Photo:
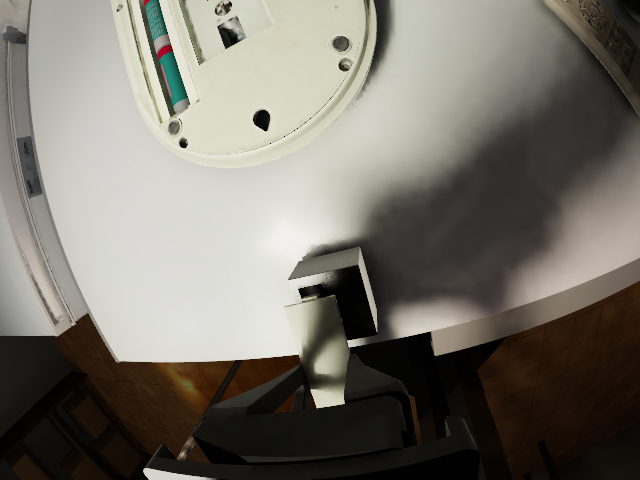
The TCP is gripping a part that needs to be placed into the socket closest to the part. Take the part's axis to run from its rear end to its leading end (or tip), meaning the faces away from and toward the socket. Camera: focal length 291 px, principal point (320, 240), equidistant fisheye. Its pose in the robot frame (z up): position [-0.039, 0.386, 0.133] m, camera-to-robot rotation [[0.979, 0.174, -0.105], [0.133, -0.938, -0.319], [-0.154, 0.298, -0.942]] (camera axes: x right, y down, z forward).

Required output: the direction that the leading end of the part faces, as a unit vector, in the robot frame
[-0.02, -0.22, -0.98]
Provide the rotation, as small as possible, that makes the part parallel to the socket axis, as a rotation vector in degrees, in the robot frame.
[13, -1, 0]
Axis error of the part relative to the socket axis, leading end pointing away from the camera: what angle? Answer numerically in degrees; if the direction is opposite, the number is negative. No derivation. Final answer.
+12.7
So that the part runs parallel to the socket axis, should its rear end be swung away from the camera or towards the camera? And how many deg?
12.7° away
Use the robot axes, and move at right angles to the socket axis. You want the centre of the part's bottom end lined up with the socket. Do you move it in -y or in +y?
+y
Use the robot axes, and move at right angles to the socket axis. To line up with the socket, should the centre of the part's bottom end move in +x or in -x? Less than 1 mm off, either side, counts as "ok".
ok
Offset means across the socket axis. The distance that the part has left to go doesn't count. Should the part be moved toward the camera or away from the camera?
toward the camera
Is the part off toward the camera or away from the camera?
away from the camera
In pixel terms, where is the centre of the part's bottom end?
(312, 297)
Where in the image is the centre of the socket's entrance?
(312, 293)
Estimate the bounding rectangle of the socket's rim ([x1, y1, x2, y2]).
[297, 283, 326, 303]
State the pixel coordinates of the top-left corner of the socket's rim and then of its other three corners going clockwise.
(297, 288), (321, 283), (326, 298), (303, 303)
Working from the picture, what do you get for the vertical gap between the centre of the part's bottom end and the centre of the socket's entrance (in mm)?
1.0
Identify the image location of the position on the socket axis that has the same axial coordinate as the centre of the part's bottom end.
(311, 294)
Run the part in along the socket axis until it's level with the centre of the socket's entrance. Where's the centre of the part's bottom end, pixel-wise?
(312, 296)
